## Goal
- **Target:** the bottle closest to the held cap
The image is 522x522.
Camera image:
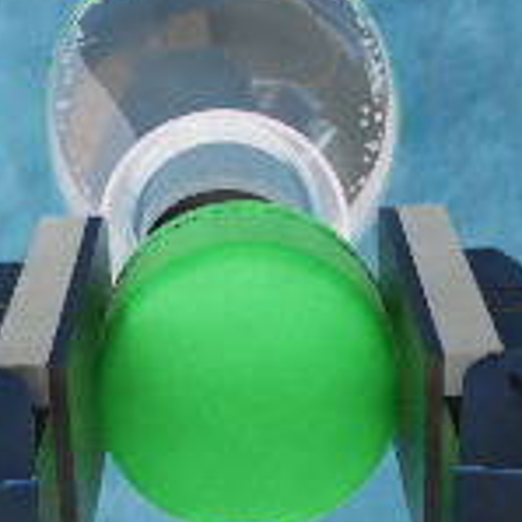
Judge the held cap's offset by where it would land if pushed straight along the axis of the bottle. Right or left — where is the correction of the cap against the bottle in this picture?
Left
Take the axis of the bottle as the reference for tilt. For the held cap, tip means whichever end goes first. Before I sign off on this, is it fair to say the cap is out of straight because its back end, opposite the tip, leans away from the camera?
No
